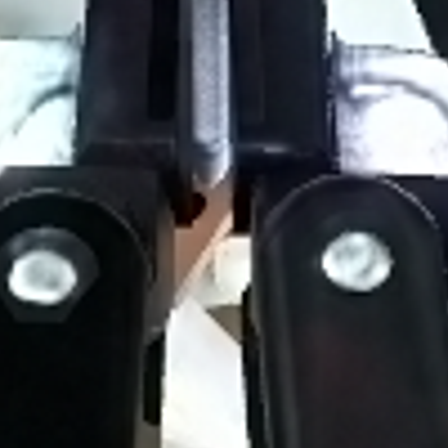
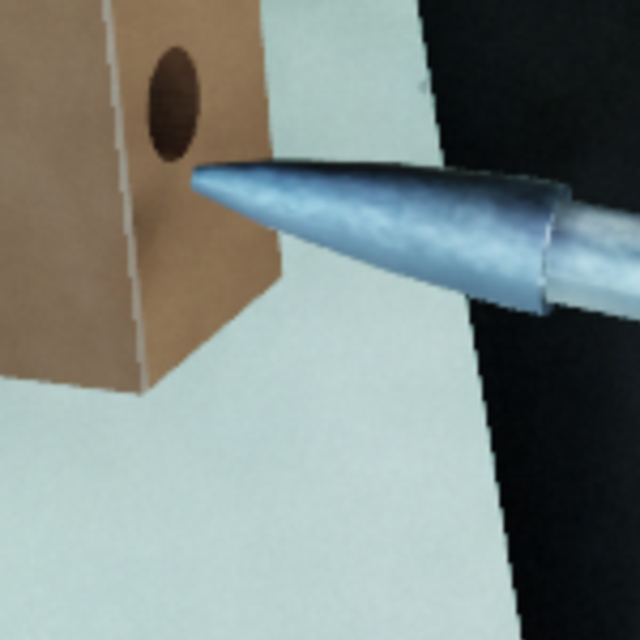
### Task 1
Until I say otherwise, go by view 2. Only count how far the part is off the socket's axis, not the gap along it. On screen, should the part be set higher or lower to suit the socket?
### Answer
higher
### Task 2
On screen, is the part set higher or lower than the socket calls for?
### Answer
lower
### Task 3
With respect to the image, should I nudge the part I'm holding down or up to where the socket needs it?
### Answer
up
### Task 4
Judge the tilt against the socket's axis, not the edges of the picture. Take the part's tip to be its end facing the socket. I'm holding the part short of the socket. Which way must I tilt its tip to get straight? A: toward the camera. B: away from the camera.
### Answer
B
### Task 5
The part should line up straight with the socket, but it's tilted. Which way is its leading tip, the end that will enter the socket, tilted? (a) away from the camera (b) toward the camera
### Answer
b
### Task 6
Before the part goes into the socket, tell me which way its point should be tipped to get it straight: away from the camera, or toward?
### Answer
Away
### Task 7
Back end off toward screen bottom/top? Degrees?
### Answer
Toward screen bottom, 6°
